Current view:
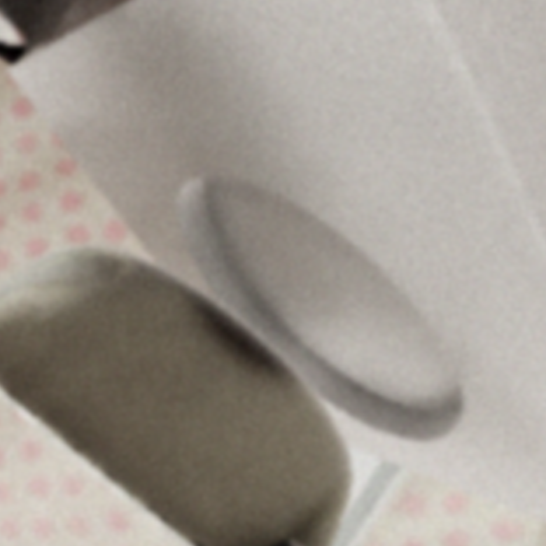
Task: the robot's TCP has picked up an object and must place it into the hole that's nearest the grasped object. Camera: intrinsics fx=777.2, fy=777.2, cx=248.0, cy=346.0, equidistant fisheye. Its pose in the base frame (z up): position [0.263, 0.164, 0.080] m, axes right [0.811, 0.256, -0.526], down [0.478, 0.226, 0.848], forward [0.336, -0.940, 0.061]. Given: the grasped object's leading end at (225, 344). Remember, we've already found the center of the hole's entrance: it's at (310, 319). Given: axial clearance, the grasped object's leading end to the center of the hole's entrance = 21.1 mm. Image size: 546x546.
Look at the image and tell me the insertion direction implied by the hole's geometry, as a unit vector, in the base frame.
[0.29, -0.27, -0.92]

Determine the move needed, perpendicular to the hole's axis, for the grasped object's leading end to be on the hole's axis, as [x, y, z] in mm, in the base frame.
[11.5, -2.3, 4.3]

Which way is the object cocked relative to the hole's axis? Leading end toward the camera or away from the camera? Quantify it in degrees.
toward, 2 degrees

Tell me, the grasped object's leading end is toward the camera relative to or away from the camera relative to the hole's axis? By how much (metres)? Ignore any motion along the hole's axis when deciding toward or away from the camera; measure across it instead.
Hard to tell from this view: somewhere between 0.0150 m toward and 0.0050 m toward. A closer look or another angle would help.

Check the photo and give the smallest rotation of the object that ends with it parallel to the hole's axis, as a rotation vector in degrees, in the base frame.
[-1, -4, 1]

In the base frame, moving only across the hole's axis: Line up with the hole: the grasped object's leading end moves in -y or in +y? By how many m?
-y, 0.0023 m

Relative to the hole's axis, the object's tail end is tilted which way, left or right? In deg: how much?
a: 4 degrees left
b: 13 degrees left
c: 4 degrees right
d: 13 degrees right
c

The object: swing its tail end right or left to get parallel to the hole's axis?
left

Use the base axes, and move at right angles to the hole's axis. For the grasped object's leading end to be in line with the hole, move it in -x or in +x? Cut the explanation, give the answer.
+x
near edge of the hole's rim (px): (373, 260)
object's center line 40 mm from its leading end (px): (111, 484)
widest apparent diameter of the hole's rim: 363 px
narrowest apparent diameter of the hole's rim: 139 px
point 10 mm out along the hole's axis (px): (284, 348)
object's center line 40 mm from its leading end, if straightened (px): (102, 475)
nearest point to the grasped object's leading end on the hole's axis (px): (253, 381)
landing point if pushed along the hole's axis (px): (285, 281)
